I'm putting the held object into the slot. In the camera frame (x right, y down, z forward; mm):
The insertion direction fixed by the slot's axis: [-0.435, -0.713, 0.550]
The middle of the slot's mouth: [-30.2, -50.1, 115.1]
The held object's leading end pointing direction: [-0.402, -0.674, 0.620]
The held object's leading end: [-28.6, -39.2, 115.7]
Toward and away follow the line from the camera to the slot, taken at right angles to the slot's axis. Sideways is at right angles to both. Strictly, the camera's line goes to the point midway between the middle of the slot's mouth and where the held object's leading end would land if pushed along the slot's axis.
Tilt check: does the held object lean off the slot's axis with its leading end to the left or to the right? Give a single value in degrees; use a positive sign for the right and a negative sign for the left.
1

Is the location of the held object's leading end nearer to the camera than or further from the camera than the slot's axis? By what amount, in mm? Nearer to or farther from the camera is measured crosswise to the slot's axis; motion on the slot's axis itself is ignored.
Further, 6.1 mm

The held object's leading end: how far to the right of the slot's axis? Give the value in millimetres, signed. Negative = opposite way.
-4.1

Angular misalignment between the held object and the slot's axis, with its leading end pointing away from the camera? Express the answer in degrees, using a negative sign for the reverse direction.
5
